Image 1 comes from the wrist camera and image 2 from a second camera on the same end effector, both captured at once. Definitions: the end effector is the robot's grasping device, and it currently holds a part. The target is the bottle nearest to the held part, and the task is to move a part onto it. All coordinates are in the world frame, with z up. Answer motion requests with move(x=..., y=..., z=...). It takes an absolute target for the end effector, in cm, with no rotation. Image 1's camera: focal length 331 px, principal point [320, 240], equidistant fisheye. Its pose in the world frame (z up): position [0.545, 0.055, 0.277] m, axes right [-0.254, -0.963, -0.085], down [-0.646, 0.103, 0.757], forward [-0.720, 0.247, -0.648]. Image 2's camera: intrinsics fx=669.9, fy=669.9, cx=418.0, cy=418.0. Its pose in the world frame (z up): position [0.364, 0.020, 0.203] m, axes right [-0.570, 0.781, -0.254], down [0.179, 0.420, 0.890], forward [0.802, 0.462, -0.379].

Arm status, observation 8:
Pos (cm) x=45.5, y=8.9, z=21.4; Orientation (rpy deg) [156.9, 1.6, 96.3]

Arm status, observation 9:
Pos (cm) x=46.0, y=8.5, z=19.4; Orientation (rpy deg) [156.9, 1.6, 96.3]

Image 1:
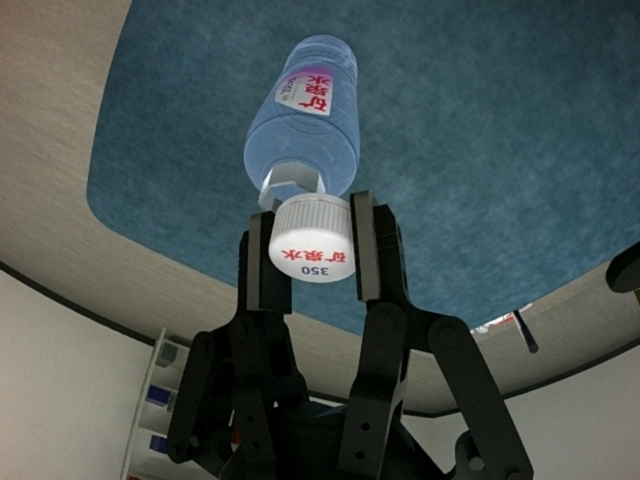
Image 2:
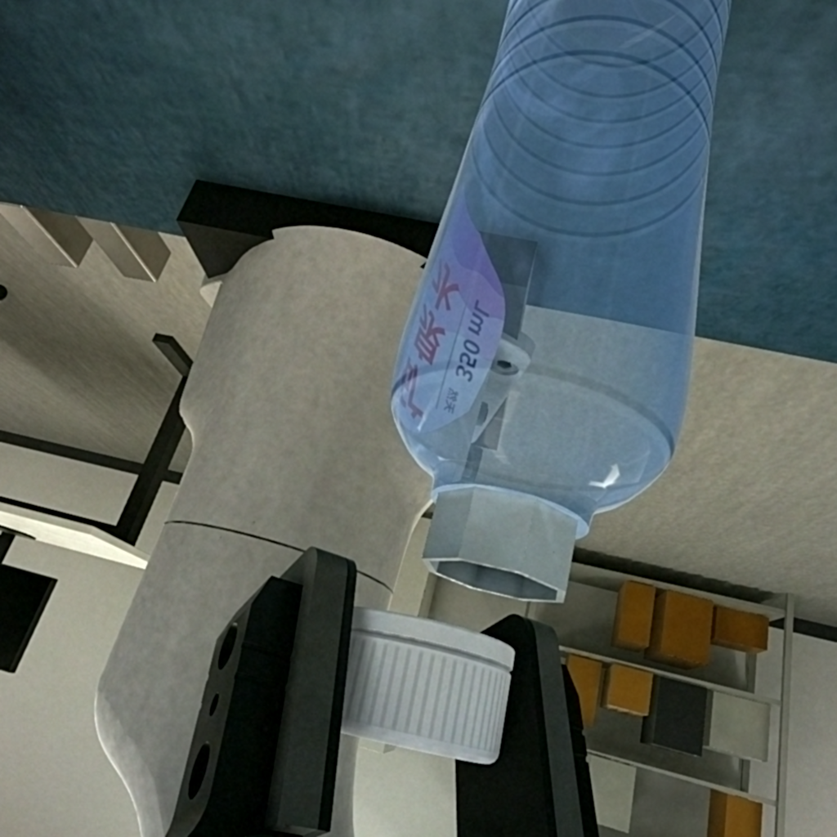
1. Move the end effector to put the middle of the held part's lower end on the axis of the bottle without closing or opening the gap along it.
move(x=45.9, y=9.9, z=19.4)
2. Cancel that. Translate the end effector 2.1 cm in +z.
move(x=46.0, y=8.5, z=21.5)
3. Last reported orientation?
[156.9, 1.6, 96.3]
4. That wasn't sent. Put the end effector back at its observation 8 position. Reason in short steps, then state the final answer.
Now at x=46.0, y=8.5, z=19.4
Move by x=-0.5, y=0.4, z=2.0
x: 46.0 - 0.5 = 45.5
y: 8.5 + 0.4 = 8.9
z: 19.4 + 2.0 = 21.4
=> move(x=45.5, y=8.9, z=21.4)
